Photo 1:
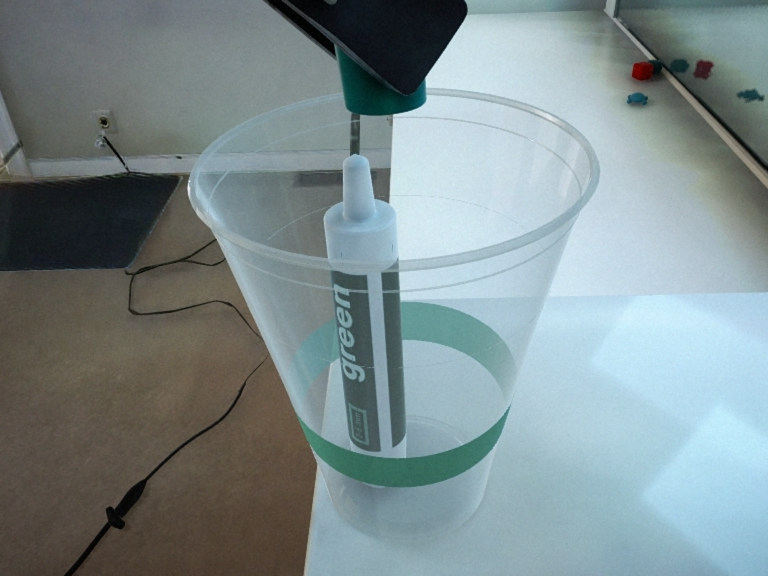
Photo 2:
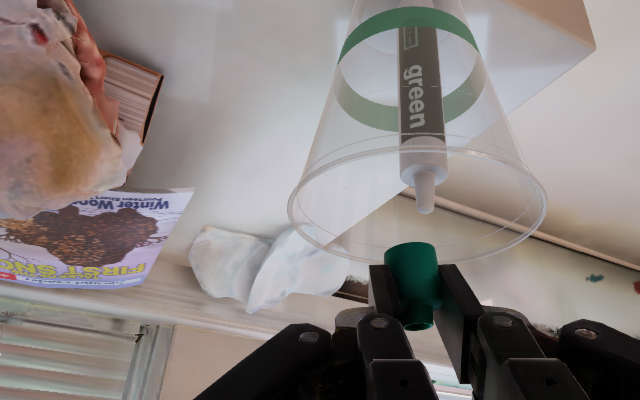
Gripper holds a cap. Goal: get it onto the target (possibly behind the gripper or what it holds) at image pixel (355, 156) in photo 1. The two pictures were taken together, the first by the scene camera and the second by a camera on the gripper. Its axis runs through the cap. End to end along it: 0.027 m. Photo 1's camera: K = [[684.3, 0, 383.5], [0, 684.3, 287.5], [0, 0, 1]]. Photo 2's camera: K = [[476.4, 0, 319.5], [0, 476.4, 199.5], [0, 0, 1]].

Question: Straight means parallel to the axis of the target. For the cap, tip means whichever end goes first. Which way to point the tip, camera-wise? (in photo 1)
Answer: Away from the camera.

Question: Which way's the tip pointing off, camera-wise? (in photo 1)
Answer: Toward the camera.

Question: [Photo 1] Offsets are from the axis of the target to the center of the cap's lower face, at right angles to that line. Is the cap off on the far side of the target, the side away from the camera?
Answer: No

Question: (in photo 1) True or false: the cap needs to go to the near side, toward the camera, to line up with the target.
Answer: False

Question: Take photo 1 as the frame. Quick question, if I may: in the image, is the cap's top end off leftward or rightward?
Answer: It is off 3° leftward.

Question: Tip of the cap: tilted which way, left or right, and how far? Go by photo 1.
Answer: 3° to the right

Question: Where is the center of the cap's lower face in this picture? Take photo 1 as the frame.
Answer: [385, 104]

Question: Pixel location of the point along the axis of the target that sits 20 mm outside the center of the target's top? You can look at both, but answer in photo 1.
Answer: [348, 70]

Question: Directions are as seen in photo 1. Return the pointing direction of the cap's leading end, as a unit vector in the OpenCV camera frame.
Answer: [0.11, 0.84, 0.53]

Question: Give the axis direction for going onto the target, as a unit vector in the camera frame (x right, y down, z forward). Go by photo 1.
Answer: [0.05, 0.82, 0.58]

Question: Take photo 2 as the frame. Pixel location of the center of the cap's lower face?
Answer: [409, 251]

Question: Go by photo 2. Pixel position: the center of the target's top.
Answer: [425, 212]

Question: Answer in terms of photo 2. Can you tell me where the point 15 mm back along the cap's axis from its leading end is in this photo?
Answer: [413, 291]

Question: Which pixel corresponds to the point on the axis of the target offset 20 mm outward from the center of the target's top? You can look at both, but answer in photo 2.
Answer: [428, 265]

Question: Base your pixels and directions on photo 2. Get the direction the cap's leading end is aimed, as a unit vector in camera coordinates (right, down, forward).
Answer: [0.00, -0.86, 0.52]

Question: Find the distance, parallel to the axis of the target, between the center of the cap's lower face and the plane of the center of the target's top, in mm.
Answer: 13 mm

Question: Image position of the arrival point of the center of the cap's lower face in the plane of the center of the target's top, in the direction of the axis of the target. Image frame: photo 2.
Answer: [408, 219]

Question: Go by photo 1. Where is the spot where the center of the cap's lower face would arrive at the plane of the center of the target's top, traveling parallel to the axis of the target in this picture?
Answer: [388, 158]
